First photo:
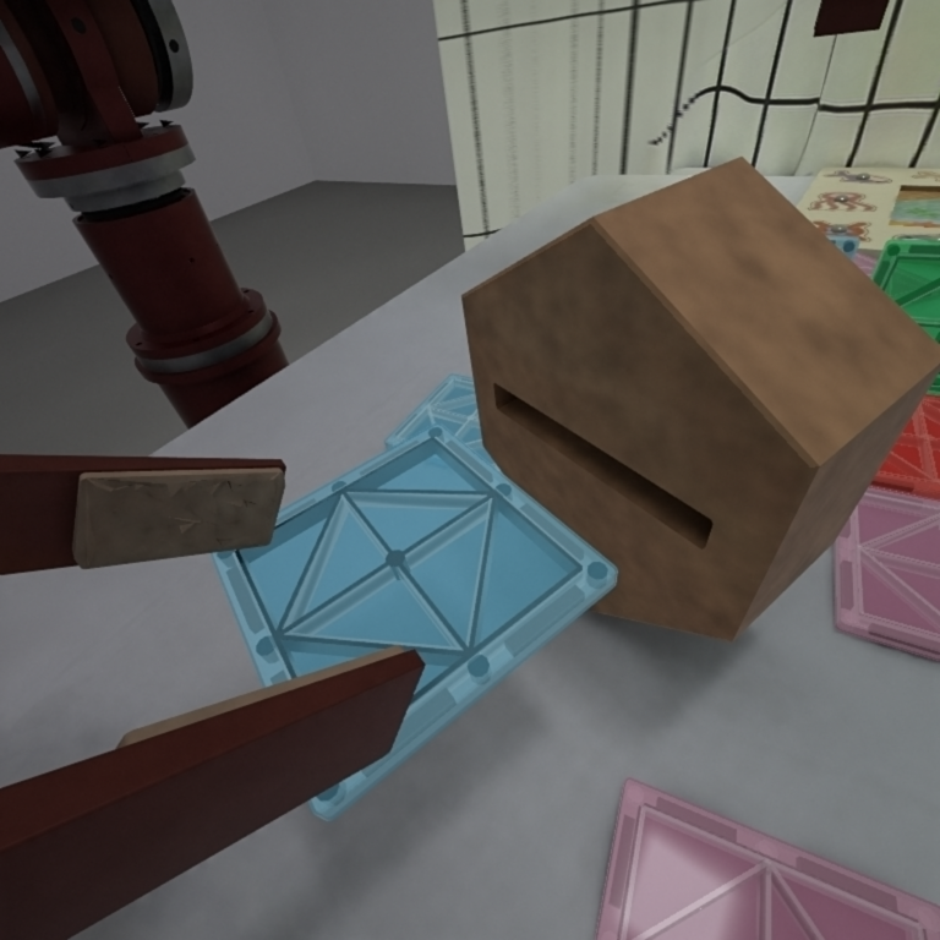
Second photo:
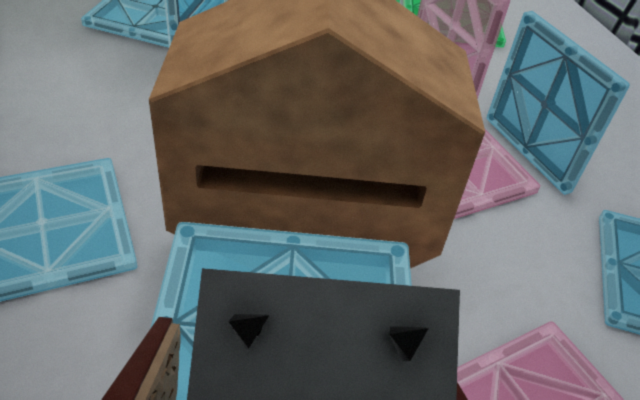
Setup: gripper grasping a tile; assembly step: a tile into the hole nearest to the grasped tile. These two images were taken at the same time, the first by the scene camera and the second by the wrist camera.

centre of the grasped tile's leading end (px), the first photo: (514, 488)
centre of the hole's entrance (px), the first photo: (581, 452)
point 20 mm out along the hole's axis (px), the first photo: (526, 487)
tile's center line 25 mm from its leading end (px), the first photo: (439, 538)
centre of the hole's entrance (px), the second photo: (310, 187)
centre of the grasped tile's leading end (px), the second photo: (293, 236)
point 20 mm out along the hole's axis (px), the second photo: (307, 229)
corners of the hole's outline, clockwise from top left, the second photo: (195, 164), (427, 186), (420, 208), (196, 187)
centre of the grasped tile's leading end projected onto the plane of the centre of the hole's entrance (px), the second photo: (297, 191)
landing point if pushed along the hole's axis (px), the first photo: (570, 452)
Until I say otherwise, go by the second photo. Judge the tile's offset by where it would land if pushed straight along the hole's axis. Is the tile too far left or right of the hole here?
left
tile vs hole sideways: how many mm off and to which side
4.4 mm, left
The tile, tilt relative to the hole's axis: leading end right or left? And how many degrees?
0°
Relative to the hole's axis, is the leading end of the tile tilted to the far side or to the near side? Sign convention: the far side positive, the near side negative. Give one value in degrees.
-1
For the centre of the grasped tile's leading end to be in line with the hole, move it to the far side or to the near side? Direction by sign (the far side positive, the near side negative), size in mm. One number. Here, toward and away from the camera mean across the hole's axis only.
-2.8
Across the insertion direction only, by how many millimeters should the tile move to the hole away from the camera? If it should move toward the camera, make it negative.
-2.8 mm
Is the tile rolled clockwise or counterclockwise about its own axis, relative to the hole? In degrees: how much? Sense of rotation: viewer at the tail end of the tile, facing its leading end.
1° clockwise
